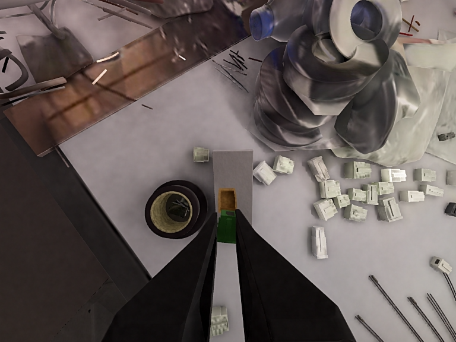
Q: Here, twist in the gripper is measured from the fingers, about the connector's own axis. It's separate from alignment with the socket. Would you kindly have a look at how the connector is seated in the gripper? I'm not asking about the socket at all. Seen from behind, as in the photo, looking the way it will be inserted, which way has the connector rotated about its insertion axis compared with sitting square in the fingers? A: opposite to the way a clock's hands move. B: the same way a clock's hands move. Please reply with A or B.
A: B
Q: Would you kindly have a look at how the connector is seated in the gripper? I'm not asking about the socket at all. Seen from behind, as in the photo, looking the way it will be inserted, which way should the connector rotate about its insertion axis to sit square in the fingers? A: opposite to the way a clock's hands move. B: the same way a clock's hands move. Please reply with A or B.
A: A
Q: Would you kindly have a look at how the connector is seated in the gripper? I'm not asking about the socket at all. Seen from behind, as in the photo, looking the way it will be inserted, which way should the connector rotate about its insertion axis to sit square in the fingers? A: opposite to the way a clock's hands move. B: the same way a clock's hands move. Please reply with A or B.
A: A
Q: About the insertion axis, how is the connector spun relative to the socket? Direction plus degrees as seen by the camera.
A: CW 9.0°
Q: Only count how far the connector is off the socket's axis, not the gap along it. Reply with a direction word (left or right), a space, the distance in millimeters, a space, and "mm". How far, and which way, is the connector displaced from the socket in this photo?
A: right 3.1 mm
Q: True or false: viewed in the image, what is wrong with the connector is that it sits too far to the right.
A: True
